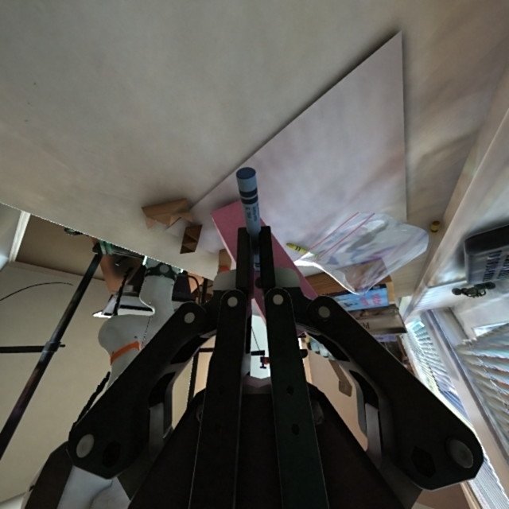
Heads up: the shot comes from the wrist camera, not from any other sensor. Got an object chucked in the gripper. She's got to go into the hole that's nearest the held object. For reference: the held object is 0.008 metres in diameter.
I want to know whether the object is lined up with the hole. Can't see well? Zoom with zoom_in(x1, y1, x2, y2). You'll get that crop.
zoom_in(220, 230, 320, 330)
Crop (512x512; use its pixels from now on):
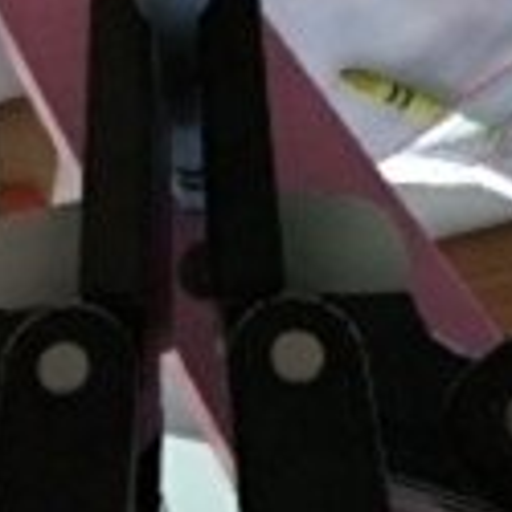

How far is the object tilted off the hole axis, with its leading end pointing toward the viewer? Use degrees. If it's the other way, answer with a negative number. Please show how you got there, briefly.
If it were straight, the object would be seen about 23° from end-on
It's seen about 26° from end-on
Its tail end leans 26 - 23 = 3° away from the viewer, so its leading end points toward the viewer
So: +3

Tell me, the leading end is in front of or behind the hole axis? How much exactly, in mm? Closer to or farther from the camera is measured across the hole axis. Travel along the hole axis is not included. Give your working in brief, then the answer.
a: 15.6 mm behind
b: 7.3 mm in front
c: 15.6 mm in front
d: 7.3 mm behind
Leading end at (205, 221), hole at (209, 270)
Gap along the axis ≈ 3.7 mm
Pushed straight in, it lands at (206, 230)
Its miss has a component of 40.1 px away from the viewer
Scale that way ≈ 5.53 px/mm
Offset = 40.1 / 5.53 = 7.3 mm
So: d

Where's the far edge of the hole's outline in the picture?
(206, 245)

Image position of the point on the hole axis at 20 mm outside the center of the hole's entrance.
(203, 223)

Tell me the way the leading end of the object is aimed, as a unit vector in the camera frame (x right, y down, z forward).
[0.09, 0.53, 0.84]

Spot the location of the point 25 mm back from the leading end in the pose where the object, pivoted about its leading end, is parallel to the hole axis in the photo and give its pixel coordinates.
(196, 153)

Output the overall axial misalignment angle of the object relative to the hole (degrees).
3
